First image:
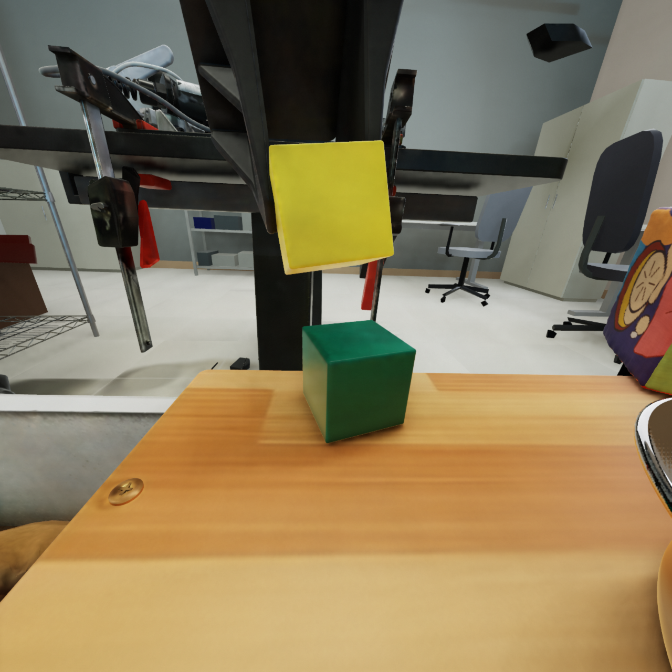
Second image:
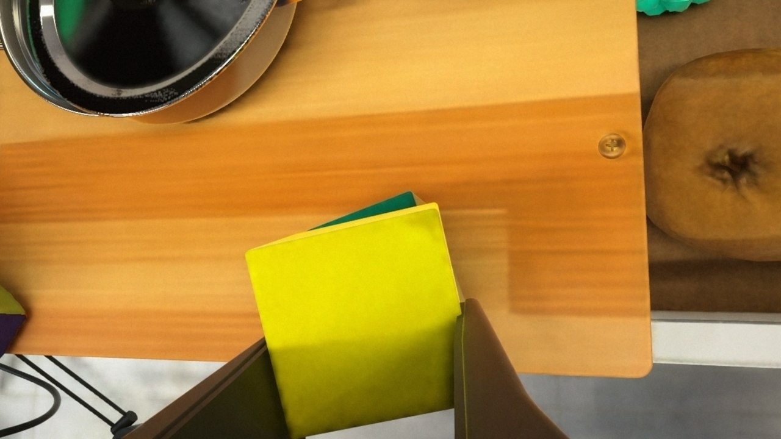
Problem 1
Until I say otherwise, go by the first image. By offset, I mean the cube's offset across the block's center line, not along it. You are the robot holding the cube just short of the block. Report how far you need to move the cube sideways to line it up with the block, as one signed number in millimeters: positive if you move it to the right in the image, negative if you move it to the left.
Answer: +8.5 mm
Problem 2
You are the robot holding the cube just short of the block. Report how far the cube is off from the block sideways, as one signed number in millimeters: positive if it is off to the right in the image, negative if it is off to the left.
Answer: -8.5 mm
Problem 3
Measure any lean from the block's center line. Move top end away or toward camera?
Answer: toward
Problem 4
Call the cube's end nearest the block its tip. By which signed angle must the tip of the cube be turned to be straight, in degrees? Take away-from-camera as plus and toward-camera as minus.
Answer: +10°
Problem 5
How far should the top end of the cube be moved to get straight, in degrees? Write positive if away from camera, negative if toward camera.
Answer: -10°
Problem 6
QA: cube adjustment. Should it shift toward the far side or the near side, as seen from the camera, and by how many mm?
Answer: Near side, 5.2 mm
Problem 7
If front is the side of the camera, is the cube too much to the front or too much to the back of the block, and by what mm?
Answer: Too much to the back, 5.2 mm.
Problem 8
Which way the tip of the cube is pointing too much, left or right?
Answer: It points too much to the right.
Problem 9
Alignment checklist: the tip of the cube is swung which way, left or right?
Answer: right
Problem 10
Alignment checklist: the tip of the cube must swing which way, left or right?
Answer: left
